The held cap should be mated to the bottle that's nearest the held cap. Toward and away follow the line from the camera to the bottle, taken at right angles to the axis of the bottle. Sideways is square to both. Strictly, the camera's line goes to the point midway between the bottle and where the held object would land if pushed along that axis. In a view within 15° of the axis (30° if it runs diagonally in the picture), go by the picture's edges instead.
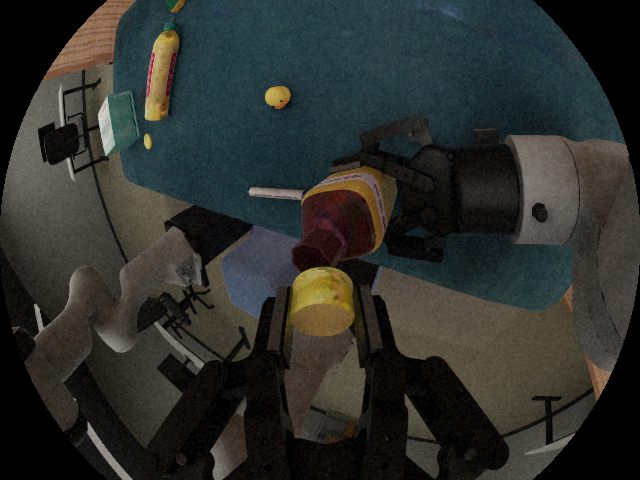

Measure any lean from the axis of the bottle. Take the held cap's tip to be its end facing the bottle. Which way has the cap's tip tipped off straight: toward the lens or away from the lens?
Away from the lens, by 11°.
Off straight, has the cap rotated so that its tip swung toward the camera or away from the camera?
Away from the camera
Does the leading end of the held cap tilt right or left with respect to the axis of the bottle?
left
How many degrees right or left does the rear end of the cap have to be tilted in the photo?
21° left.
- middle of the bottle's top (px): (310,262)
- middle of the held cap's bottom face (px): (322,288)
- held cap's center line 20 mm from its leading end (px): (323,317)
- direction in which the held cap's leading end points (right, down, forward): [0.00, -0.54, 0.84]
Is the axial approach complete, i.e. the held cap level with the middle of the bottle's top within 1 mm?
no
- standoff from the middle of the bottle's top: 12.5 mm
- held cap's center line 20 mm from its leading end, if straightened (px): (306,314)
